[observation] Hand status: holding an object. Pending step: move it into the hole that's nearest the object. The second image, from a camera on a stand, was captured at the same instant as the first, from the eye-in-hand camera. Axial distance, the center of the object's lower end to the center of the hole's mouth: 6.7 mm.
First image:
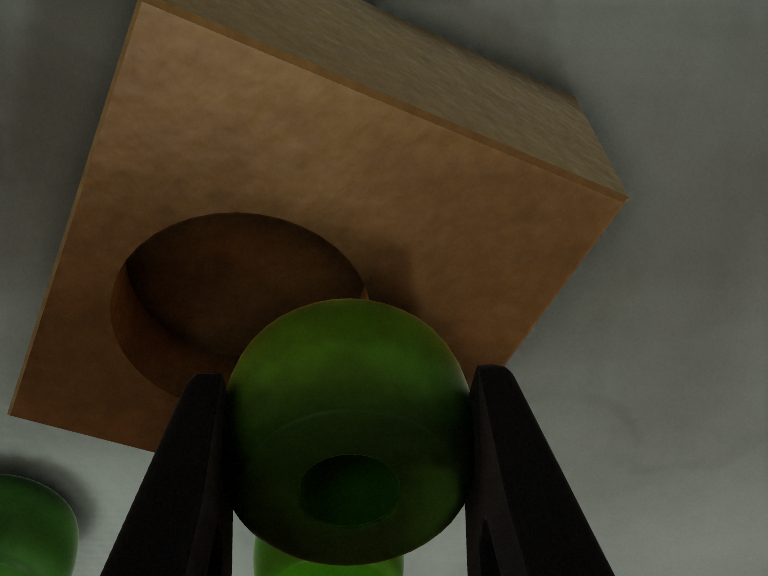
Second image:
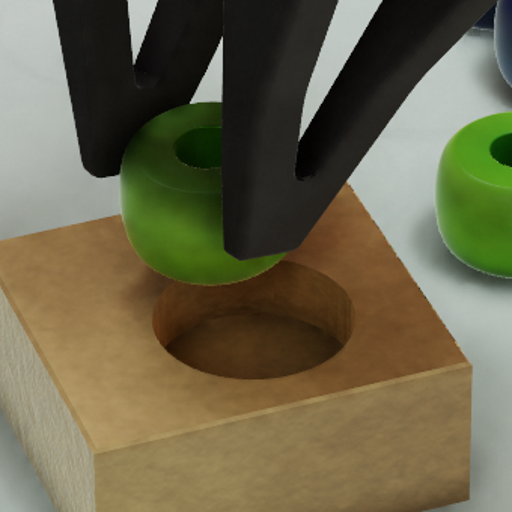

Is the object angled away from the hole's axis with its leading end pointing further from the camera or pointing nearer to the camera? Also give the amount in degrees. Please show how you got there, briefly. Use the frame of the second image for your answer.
If it were straight, the object would be seen about 54° from end-on
It's seen about 51° from end-on
Its tail end leans 54 - 51 = 3° nearer to the camera, so its leading end points further from the camera
Answer: Further, 3 deg

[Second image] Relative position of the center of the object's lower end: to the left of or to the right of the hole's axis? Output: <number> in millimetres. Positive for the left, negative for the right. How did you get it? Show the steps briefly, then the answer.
Leading end at (214, 238), hole at (253, 317)
Gap along the axis ≈ 6.7 mm
Pushed straight in, it lands at (215, 273)
Its miss has a component of 37.8 px to the left
Scale that way ≈ 6.36 px/mm
Offset = 37.8 / 6.36 = 5.9 mm
Answer: 5.9

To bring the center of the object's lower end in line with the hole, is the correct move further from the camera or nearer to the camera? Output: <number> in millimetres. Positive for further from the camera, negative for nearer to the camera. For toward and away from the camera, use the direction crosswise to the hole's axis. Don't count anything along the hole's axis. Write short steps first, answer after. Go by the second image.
The second image: leading end at (214, 238), hole at (253, 317)
The first image: leading end at (347, 379), hole at (242, 321)
Let g be the gap along the axis, d the offset away from the second image's camera, and s the offset to the right in the second image
s ≈ -5.9 mm
In the second image it looks 12.5 mm out along the axis: 0.8 g + 0.6 d = 12.5
In the first image it looks 13.2 mm across the axis (right is positive): 0.81 d - 0.58 s = 13.2
Solving: g = 6.6 mm, d = 12.1 mm
Answer: -12.1
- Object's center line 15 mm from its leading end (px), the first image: (349, 468)
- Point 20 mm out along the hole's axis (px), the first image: (230, 442)
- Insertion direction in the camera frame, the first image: [-0.06, -0.61, 0.79]
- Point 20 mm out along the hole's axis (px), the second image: (252, 213)
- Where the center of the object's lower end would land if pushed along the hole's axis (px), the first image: (345, 343)

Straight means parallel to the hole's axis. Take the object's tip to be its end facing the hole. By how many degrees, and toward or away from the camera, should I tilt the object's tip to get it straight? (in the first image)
4 degrees, toward the camera.

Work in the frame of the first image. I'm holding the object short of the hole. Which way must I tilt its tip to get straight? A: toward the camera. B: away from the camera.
A
